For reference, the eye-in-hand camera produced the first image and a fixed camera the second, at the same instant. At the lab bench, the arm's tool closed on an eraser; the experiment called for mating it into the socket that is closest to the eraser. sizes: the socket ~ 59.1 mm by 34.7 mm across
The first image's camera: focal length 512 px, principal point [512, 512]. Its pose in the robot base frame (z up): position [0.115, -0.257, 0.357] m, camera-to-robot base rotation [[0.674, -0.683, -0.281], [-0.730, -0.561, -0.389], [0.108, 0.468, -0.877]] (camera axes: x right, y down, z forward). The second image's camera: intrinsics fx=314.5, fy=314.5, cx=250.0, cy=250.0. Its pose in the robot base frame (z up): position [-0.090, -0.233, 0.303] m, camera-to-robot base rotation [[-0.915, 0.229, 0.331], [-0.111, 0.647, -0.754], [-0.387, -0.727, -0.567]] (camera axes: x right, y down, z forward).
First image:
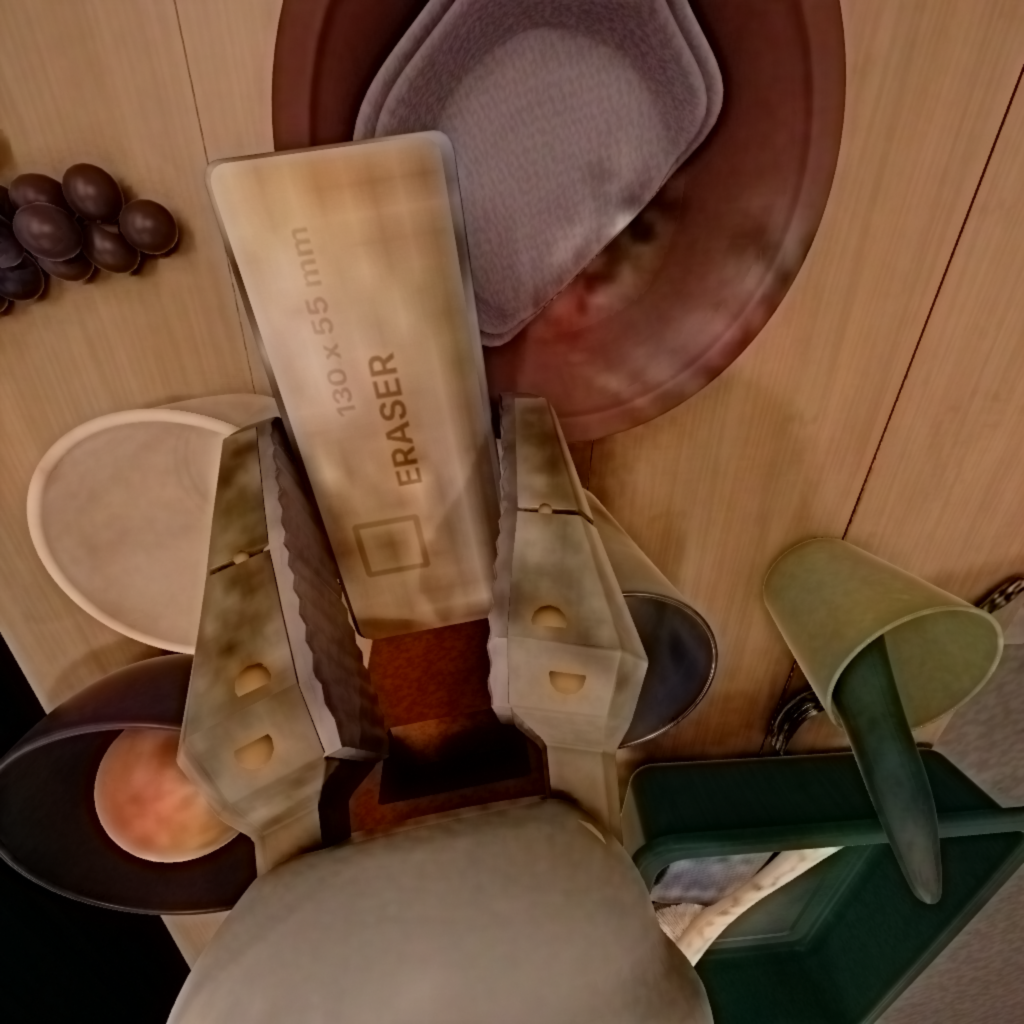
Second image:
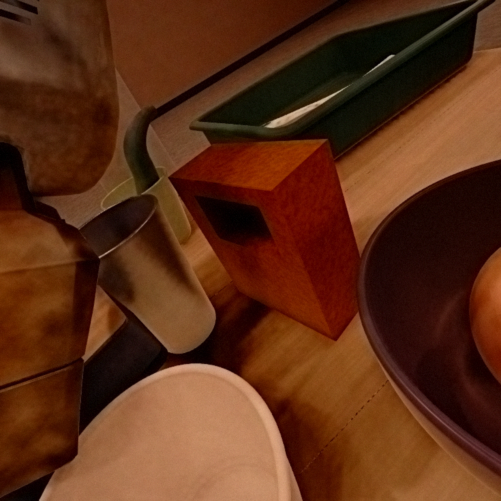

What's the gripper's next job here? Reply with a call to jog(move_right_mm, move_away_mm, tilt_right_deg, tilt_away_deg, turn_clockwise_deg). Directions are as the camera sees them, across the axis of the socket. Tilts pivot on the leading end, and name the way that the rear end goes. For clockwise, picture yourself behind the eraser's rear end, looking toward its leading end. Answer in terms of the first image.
jog(-11.4, -2.3, -2, -5, 1)

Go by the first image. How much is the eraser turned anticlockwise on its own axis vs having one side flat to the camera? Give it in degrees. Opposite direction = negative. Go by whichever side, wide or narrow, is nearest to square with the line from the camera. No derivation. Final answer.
-7
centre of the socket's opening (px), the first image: [454, 750]
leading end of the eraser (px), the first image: [443, 601]
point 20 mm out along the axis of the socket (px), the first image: [444, 717]
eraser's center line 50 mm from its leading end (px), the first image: [411, 467]
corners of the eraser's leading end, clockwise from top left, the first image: [373, 592], [512, 566], [523, 611], [361, 642]
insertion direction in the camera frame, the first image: [0.15, 0.87, 0.48]
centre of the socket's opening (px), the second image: [235, 225]
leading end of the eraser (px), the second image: [131, 315]
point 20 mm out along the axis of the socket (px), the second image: [210, 248]
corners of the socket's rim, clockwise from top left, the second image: [193, 194], [258, 206], [283, 259], [219, 238]
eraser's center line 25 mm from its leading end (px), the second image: [92, 354]
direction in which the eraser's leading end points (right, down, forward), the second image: [0.63, -0.71, 0.32]
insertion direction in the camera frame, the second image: [0.66, -0.65, 0.38]
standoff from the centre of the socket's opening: 72 mm
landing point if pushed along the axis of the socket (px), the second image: [227, 228]
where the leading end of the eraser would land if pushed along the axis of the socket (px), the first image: [479, 735]

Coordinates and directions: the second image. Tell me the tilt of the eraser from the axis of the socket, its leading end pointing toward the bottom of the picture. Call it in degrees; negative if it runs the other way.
-4
